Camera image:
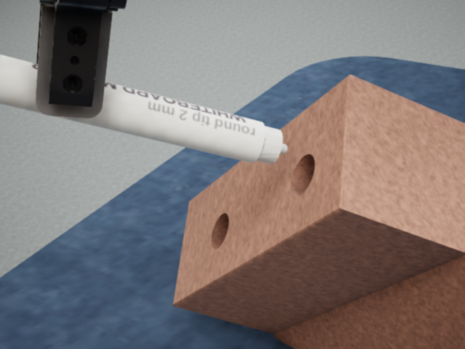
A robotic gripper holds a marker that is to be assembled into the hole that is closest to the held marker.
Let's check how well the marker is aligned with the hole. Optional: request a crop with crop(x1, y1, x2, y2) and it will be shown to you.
crop(150, 20, 410, 280)
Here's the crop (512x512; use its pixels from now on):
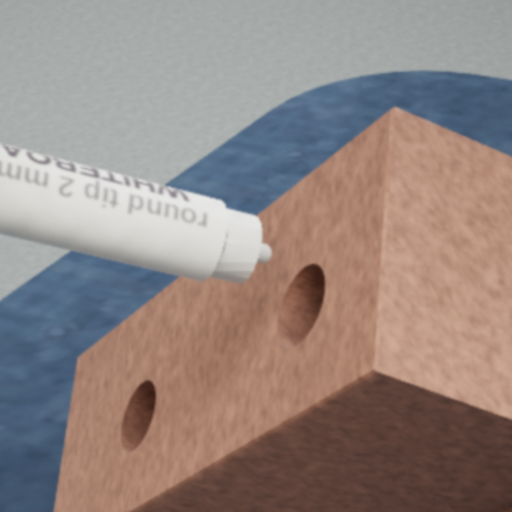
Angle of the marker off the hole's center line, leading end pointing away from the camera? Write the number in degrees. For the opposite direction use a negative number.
-2
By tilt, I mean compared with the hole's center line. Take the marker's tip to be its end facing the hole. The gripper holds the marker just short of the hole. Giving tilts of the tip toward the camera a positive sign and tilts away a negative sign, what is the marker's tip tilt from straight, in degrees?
+2°
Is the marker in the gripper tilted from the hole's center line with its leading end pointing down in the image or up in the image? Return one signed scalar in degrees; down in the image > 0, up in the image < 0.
-6
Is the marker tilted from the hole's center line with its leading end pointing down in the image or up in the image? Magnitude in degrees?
6° up
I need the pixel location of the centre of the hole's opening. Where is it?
(301, 305)
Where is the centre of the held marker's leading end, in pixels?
(270, 255)
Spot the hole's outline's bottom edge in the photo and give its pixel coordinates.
(285, 346)
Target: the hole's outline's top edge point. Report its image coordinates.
(316, 264)
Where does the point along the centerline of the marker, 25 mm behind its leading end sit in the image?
(152, 226)
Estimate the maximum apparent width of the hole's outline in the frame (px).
87
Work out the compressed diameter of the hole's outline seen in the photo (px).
38
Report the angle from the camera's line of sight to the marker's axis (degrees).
68
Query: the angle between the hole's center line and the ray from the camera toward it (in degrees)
64
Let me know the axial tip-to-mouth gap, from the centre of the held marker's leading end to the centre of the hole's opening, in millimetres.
9.9
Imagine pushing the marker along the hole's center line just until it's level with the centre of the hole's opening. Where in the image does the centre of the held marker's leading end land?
(313, 271)
